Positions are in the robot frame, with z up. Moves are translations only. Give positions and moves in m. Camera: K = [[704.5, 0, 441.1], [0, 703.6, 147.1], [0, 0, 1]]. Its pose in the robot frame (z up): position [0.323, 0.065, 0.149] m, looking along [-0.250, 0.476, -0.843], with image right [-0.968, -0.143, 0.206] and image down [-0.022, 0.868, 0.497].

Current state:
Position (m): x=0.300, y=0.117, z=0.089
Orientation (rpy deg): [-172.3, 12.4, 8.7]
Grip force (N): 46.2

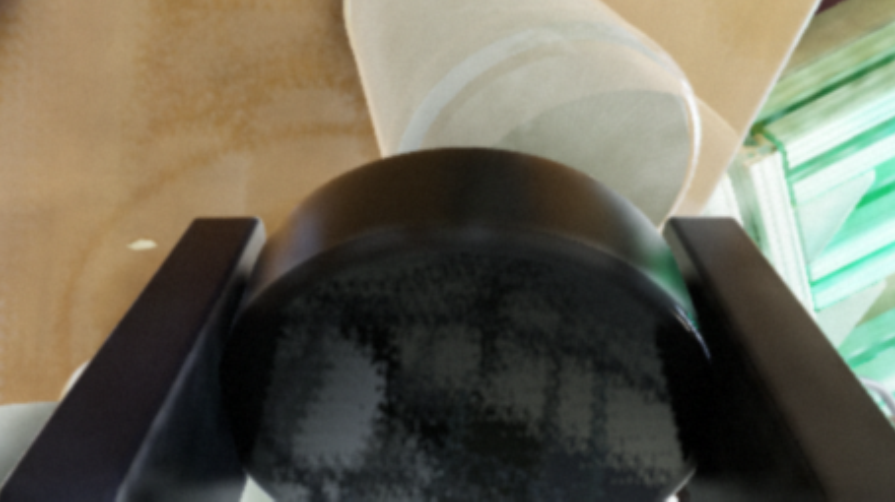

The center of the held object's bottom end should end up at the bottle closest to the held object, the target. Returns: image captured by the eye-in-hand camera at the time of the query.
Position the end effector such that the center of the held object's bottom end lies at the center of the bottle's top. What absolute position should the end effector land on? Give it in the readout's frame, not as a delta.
x=0.283, y=0.112, z=0.068

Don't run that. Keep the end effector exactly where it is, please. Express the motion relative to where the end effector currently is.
x=0.000, y=0.000, z=0.000
